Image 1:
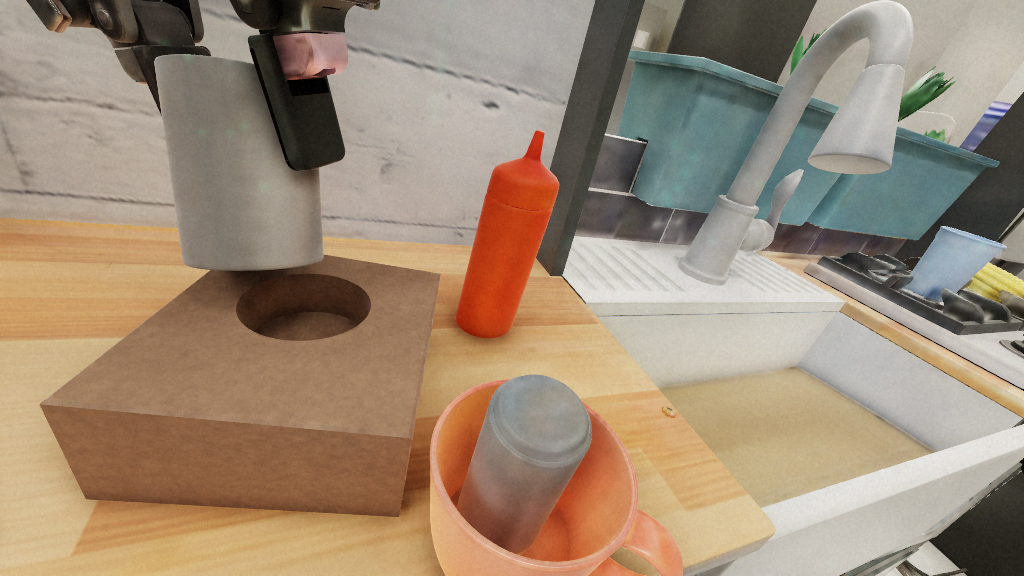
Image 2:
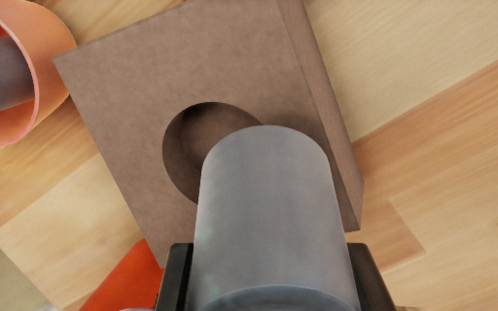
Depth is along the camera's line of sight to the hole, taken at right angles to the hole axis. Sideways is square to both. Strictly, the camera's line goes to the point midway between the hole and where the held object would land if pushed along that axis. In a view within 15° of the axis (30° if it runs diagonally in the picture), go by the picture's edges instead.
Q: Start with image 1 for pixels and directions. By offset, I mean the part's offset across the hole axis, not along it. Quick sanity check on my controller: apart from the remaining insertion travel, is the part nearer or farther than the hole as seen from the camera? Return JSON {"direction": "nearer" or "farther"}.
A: {"direction": "farther"}
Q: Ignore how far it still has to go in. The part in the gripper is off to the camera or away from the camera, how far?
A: Away from the camera, 13 mm.
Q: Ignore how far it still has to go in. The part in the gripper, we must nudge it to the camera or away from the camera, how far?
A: To the camera, 13 mm.
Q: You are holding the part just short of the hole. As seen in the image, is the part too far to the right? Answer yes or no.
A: No
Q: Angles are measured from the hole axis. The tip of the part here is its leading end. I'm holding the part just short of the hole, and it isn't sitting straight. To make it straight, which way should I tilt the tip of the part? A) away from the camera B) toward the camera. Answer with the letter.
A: A
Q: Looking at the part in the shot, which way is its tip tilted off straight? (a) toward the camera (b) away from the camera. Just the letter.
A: a
